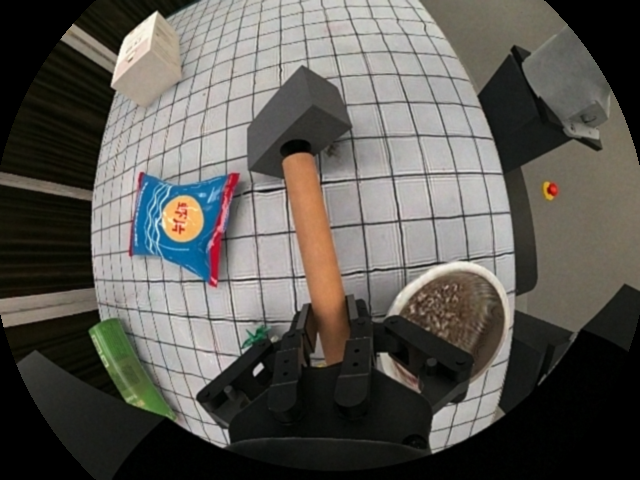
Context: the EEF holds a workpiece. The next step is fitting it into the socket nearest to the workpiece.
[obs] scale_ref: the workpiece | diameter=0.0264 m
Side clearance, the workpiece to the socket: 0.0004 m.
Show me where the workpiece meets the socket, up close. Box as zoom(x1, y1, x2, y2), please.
zoom(200, 110, 380, 290)
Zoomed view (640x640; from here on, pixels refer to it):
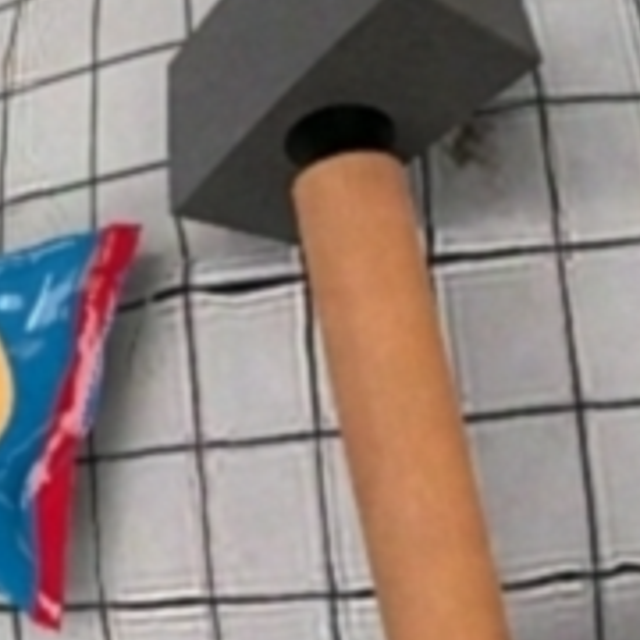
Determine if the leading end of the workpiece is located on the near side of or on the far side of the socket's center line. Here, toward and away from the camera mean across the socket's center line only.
Far side
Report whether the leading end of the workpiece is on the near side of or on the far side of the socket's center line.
Far side
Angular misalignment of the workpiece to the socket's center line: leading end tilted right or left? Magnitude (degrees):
2° left
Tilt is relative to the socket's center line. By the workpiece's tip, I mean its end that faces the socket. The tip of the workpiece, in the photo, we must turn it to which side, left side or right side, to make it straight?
right
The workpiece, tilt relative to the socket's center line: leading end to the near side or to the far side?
Near side
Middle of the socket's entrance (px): (340, 140)
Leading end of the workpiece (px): (347, 178)
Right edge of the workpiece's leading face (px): (403, 167)
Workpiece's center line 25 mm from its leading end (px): (368, 275)
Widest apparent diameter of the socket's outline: 114 px
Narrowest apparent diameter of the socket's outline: 69 px
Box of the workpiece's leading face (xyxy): [292, 150, 402, 204]
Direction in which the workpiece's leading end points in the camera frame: [-0.22, -0.97, 0.10]
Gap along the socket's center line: 9.9 mm
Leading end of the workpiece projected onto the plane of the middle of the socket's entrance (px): (342, 145)
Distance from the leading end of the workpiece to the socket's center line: 2.2 mm
